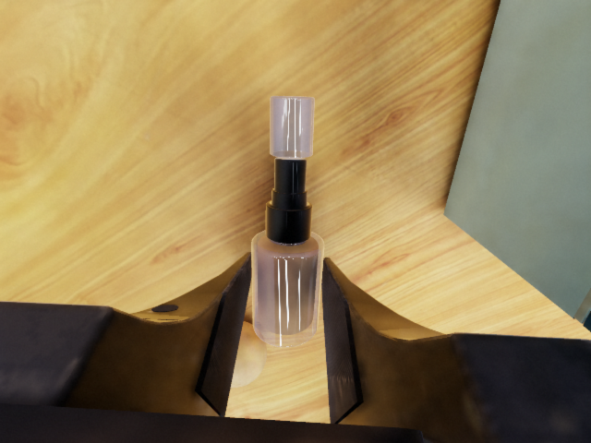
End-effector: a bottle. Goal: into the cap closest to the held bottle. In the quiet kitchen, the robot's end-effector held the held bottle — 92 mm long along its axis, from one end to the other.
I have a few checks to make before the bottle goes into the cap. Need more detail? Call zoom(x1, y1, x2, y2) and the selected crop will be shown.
zoom(200, 130, 340, 270)
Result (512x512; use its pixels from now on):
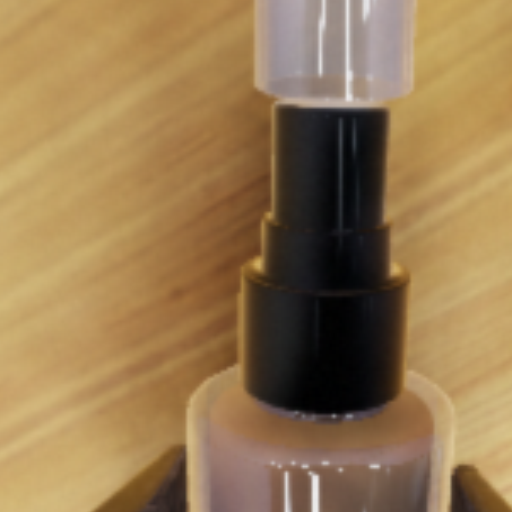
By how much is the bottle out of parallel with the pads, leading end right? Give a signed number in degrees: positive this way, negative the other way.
-1
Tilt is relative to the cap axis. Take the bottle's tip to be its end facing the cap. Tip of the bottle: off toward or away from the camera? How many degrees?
Away, 5°
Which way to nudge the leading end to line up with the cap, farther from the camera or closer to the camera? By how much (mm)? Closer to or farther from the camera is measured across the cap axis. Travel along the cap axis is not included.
Can't tell exactly from this view: probably between 1.0 mm closer and 10.0 mm farther. I'd look again from closer, or from another side.
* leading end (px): (332, 102)
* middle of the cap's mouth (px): (334, 87)
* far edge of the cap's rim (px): (334, 75)
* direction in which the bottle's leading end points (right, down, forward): [0.04, -0.94, -0.33]
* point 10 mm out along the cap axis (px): (332, 165)
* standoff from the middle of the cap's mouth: 1.4 mm
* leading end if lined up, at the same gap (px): (333, 99)
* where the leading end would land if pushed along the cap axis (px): (332, 90)
